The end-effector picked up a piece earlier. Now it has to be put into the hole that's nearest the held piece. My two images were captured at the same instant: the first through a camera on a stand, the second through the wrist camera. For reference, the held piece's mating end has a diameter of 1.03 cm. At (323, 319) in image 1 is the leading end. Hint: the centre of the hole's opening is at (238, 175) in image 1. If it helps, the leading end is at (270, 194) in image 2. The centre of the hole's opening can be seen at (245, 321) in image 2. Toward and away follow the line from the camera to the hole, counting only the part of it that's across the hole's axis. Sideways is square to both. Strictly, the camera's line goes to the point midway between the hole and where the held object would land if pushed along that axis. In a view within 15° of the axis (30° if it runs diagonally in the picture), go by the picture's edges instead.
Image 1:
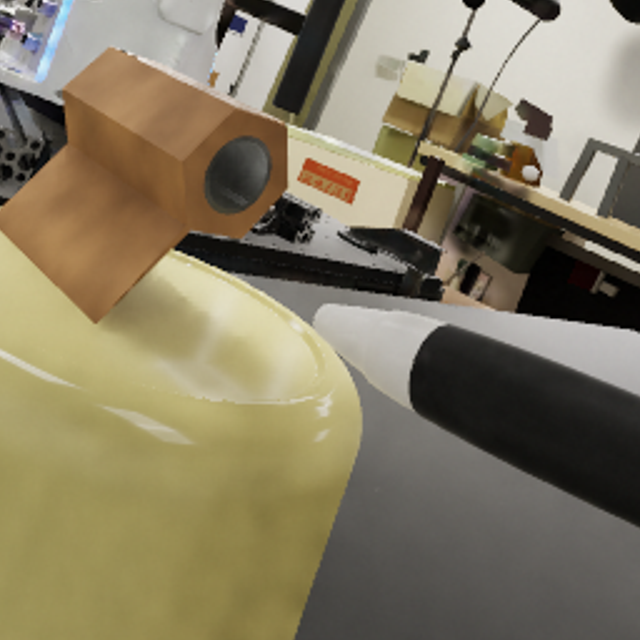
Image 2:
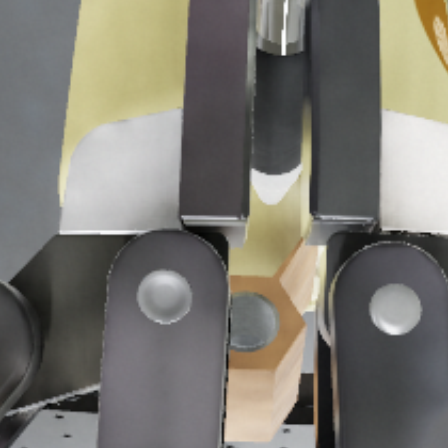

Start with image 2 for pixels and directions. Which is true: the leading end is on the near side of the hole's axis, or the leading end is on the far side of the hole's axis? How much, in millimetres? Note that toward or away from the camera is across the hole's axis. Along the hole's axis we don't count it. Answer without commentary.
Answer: far side, 9.8 mm
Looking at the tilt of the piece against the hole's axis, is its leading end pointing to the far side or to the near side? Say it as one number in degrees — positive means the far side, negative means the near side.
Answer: 9
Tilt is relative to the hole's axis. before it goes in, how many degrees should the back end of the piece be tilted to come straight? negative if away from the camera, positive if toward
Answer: -9°
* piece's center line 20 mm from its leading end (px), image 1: (447, 374)
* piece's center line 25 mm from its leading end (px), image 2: (275, 125)
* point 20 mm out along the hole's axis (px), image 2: (246, 271)
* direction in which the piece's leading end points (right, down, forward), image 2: [-0.02, 0.46, 0.89]
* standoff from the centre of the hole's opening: 29.6 mm
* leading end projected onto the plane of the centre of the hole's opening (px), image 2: (266, 276)
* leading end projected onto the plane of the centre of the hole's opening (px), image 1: (197, 230)
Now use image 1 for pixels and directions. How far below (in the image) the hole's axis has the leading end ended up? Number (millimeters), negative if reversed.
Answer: 10.4
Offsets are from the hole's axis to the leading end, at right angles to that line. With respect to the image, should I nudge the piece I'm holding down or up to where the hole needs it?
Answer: up
